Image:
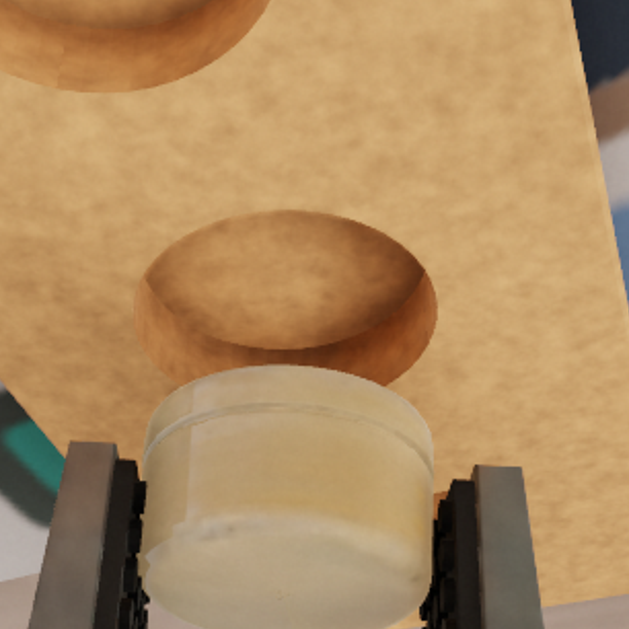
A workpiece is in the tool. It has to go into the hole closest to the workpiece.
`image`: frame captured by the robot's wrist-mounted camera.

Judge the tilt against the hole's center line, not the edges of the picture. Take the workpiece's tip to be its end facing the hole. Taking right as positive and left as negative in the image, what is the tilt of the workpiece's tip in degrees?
3°
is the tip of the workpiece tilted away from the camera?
no
